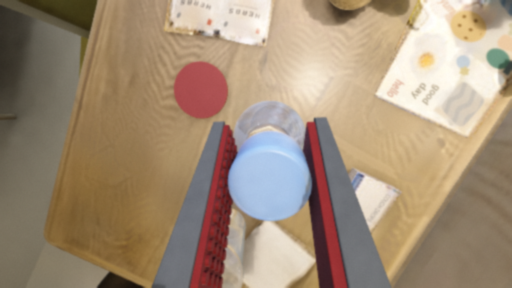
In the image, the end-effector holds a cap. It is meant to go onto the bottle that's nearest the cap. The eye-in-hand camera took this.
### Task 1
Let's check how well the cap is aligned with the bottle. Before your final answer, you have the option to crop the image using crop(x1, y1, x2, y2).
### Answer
crop(200, 90, 330, 220)
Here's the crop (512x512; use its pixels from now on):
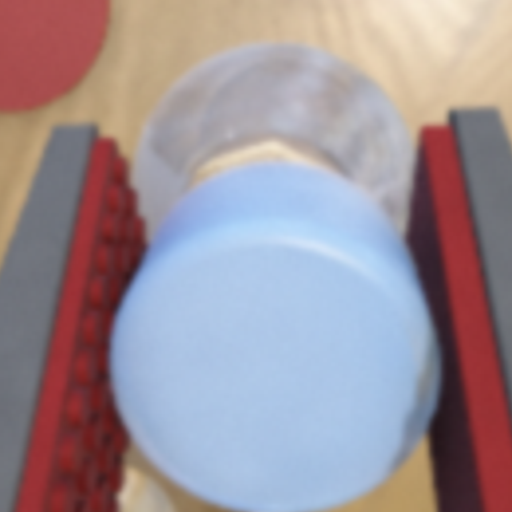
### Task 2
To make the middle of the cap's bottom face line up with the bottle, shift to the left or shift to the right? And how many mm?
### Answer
2 mm left
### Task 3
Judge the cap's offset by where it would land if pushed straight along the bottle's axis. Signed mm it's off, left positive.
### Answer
-2 mm
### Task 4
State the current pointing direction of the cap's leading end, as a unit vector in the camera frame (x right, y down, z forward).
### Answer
[0.10, -0.29, 0.95]
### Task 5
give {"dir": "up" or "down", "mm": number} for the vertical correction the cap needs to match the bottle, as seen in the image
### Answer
{"dir": "up", "mm": 2}
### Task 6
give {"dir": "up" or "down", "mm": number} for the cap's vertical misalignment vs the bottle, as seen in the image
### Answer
{"dir": "down", "mm": 2}
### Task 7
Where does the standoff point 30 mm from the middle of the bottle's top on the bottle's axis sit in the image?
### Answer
x=249, y=311
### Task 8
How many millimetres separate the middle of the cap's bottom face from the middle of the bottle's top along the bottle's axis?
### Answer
Unclear when looking along the axis: roughly 7 to 19 mm. A look from the side would help.
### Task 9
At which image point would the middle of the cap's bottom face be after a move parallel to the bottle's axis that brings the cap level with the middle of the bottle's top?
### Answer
x=279, y=263
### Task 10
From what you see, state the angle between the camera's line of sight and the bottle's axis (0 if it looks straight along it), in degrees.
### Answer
12
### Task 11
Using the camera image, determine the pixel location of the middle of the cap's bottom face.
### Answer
x=277, y=289
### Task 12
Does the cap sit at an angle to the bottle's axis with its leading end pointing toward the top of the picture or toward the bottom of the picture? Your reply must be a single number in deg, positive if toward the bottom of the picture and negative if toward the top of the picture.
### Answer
-8
